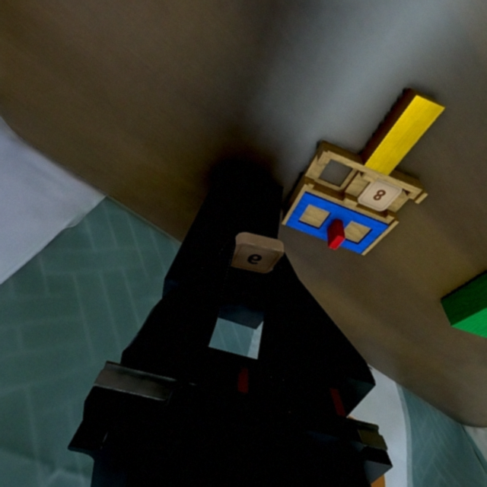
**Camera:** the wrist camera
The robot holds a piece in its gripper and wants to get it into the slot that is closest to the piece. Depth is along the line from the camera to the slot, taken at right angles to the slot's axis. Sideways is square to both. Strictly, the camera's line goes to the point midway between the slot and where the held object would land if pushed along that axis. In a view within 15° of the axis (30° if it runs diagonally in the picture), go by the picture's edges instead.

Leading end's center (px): x=247, y=265
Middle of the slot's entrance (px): x=243, y=267
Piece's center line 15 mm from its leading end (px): x=255, y=253
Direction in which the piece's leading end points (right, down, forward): [-0.28, 0.54, 0.79]
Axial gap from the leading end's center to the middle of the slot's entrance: 2 mm
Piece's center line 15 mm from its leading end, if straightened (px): x=255, y=250
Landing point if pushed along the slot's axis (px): x=247, y=266
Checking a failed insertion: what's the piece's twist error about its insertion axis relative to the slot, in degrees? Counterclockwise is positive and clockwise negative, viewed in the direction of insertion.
8°
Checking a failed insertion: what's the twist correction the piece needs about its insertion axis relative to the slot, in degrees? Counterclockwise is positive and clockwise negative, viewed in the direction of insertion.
-8°
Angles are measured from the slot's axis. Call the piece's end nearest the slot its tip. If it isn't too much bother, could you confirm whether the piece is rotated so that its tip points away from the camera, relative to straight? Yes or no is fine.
Yes
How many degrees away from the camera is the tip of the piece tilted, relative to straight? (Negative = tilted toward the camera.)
8°
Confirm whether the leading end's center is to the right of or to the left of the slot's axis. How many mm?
2 mm right
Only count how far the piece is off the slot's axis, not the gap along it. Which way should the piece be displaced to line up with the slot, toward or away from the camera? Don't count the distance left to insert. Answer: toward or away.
toward
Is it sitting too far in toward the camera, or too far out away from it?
Too far out away from it
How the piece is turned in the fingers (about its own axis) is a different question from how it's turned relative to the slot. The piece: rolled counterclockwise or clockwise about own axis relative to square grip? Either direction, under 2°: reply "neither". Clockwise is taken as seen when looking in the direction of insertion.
Counterclockwise
